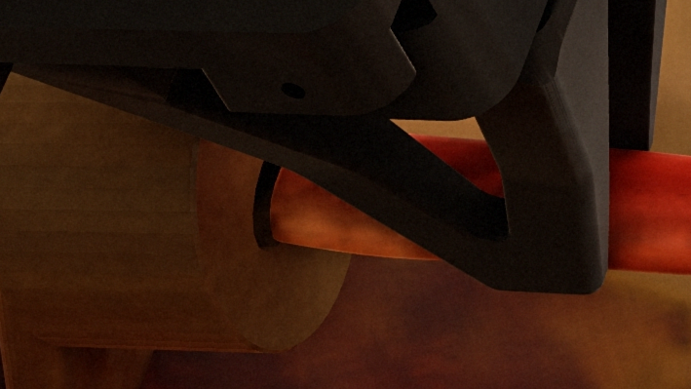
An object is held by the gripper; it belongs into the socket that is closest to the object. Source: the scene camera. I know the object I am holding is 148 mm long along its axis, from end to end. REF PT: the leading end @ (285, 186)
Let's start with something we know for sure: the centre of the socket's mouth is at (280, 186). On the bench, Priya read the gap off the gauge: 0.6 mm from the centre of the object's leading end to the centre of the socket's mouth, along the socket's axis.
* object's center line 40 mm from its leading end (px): (590, 208)
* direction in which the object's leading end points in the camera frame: [-0.85, -0.07, 0.52]
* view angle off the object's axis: 61°
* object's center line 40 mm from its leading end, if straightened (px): (589, 189)
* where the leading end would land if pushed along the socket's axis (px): (281, 185)
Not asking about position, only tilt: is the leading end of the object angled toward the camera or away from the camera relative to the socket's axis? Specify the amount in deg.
toward, 1°
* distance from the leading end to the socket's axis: 0 mm
